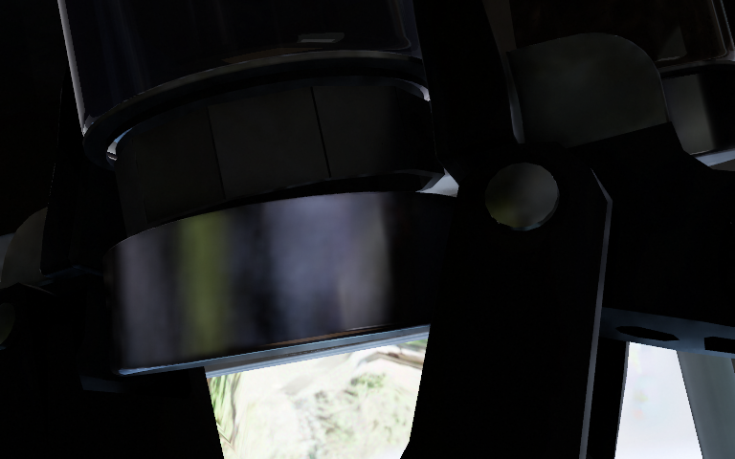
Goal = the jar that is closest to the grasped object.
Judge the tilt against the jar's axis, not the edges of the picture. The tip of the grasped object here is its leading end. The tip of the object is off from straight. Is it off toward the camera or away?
away
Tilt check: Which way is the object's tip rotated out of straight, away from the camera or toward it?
The tip is rotated 6° away from the camera.
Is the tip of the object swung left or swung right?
It's swung right.
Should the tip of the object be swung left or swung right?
It should be swung left.
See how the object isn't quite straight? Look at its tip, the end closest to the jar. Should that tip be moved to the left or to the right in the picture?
Left
